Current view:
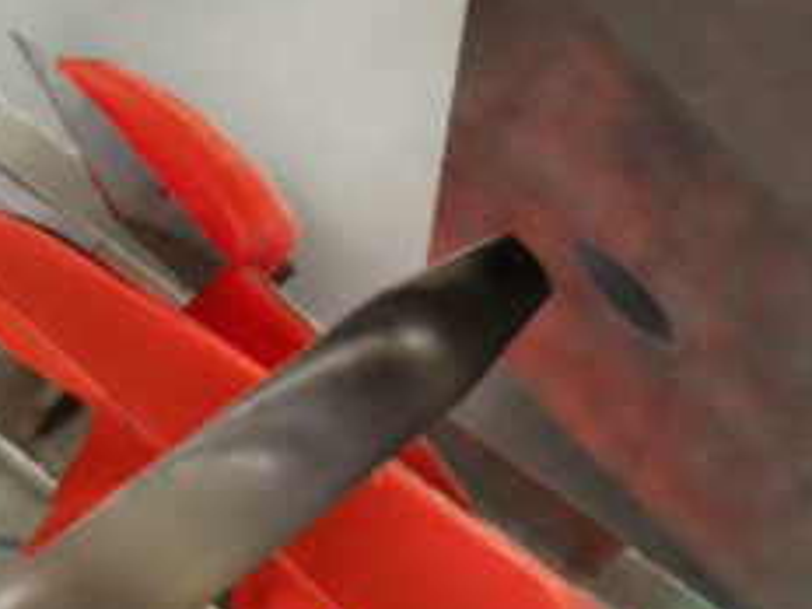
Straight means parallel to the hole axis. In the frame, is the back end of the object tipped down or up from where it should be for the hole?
up
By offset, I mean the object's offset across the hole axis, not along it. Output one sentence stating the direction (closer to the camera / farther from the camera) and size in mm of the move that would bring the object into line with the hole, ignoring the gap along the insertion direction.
Move it 7.2 mm farther from the camera.
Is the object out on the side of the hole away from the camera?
No
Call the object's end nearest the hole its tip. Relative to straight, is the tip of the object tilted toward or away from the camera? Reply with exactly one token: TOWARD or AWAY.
AWAY
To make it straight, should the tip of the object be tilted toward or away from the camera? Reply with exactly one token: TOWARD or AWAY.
TOWARD
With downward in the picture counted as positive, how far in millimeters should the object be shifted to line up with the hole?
+6.9 mm
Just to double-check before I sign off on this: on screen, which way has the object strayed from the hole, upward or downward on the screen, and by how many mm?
Upward, 6.9 mm
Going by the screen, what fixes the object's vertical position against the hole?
Bring it lower
